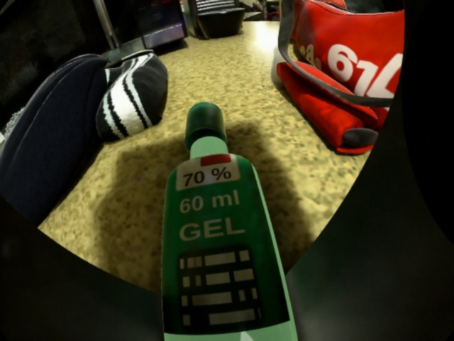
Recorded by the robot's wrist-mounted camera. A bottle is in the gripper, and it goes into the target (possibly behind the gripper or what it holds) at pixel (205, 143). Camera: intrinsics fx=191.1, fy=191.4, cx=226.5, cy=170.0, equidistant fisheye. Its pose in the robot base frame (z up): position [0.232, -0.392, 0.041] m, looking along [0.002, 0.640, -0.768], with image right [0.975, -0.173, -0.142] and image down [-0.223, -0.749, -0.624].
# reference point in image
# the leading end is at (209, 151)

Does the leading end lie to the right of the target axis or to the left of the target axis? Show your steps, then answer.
Leading end at (209, 151), target at (205, 143)
Gap along the axis ≈ 4.8 mm
Pushed straight in, it lands at (208, 144)
Its miss has a component of 3.3 px right
Scale that way ≈ 1.9 px/mm
Offset = 3.3 / 1.9 = 1.7 mm
So: Right
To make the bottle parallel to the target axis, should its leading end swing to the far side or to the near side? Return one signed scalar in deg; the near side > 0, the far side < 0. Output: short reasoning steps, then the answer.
If it were straight, the bottle would be seen about 45° from end-on
It's seen about 42° from end-on
Its back end leans 45 - 42 = 3° to the near side, so its leading end points to the far side
So: 3
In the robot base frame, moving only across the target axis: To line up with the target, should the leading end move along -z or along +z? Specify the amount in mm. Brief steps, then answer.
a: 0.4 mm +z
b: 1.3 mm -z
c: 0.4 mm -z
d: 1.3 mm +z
Move right ≈ -1.8 mm, along [0.98, -0.08, -0.19]
Move to the far side ≈ -1.0 mm, along [-0.19, 0.02, -0.98]
z: -1.8 × -0.19 + -1.0 × -0.98 = 1.3 mm
So: d
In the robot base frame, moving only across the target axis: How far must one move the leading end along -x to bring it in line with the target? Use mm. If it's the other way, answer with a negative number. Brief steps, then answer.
Move right ≈ -1.8 mm, along [0.98, -0.08, -0.19]
Move to the far side ≈ -1.0 mm, along [-0.19, 0.02, -0.98]
x: -1.8 × 0.98 + -1.0 × -0.19 = -1.6 mm
So: 1.6
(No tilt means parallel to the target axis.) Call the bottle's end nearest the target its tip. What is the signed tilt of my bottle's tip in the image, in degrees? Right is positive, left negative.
-2°
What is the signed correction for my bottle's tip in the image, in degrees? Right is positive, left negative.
2°
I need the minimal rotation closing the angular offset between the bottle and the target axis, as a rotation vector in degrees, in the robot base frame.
[3, 0, -2]
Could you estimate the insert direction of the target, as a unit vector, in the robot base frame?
[0.08, 1.00, 0.01]
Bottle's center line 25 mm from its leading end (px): (212, 190)
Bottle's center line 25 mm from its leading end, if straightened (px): (210, 192)
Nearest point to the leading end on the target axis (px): (205, 150)
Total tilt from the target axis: 3°
